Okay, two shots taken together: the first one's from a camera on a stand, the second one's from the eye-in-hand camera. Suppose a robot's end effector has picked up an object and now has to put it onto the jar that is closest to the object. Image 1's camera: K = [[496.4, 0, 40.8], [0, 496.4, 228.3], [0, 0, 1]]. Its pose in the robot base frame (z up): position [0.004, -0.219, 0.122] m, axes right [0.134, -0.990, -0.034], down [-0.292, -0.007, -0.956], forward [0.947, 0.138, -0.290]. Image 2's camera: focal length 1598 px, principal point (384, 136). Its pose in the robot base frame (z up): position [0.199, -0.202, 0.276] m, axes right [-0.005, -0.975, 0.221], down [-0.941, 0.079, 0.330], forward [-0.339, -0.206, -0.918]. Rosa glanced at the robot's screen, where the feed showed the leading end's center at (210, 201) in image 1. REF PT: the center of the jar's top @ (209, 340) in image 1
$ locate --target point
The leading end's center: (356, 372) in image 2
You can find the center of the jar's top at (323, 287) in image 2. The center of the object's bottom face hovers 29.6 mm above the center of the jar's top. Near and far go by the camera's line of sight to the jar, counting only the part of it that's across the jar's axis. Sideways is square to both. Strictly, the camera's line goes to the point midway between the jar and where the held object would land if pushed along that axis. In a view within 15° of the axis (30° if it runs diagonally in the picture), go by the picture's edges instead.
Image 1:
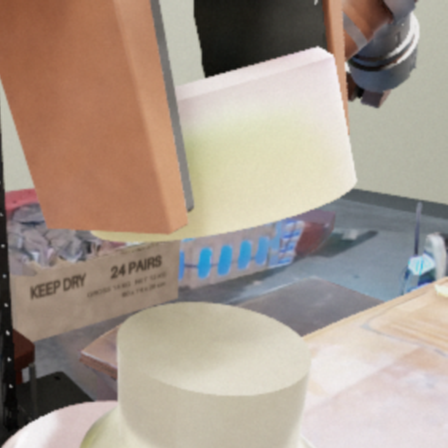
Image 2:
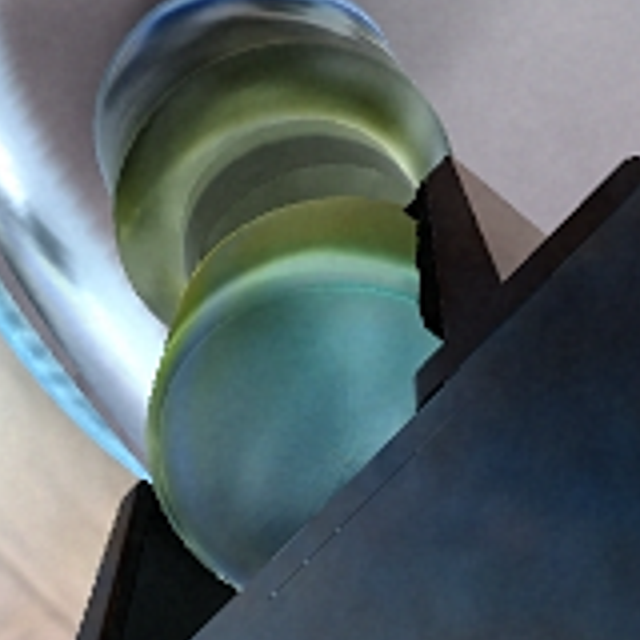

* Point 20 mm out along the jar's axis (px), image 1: (216, 250)
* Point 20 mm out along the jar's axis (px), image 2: (351, 349)
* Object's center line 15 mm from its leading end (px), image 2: (351, 426)
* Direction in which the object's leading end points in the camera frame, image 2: [0.02, -0.28, 0.96]
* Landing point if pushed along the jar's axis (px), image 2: (314, 276)
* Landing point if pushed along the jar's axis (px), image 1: (201, 336)
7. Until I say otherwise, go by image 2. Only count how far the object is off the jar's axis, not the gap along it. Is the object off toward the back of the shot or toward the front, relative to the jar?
Toward the front
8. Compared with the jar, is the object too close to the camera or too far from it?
Too close
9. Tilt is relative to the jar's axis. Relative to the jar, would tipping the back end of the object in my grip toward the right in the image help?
Yes
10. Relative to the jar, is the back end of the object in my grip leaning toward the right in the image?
No
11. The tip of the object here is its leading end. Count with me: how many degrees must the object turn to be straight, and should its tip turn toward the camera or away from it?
8 degrees, toward the camera.
